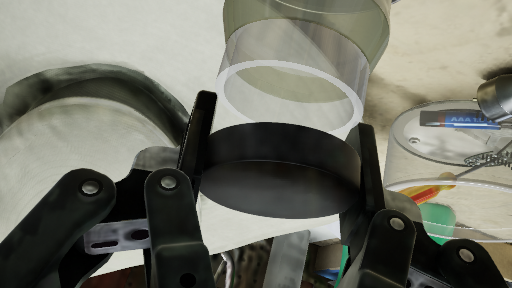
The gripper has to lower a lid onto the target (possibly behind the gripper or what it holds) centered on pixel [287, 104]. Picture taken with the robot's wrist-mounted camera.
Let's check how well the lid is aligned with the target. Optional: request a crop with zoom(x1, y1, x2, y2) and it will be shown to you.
zoom(150, 0, 420, 270)
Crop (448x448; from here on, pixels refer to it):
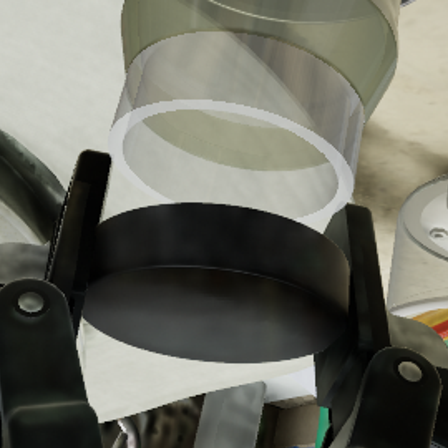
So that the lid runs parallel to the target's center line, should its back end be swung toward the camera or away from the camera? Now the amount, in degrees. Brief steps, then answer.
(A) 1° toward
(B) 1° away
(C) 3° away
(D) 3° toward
If it were straight, the lid would be seen about 69° from end-on
It's seen about 66° from end-on
Its back end leans 69 - 66 = 3° toward the camera, so its leading end points away from the camera
=> C
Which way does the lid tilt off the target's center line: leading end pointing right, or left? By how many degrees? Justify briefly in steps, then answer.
Leading end at [214, 266]
10 mm back along its center line: [209, 315]
If it were straight, that would be at [202, 315]
The difference has a component of 6.8 px right
At about 5.44 px/mm, that's 6.8 / 5.44 = 1.2 mm
Its back end leans asin(1.2 / 10) = 7° that way, so its leading end points left
=> Left, 7°
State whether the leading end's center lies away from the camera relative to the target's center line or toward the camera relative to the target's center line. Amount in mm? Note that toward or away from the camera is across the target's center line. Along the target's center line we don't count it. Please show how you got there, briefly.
Leading end at [214, 266], target at [228, 173]
Gap along the axis ≈ 6.4 mm
Pushed straight on, it lands at [221, 235]
Its miss has a component of 62.1 px away from the camera
Scale that way ≈ 2.42 px/mm
Offset = 62.1 / 2.42 = 25.7 mm
=> Away, 25.7 mm
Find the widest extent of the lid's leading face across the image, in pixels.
266 px
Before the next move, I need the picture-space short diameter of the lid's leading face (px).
111 px
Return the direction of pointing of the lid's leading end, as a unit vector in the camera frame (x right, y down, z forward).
[0.11, -0.89, 0.44]
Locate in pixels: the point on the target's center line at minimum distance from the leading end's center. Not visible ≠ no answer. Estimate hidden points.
[219, 207]
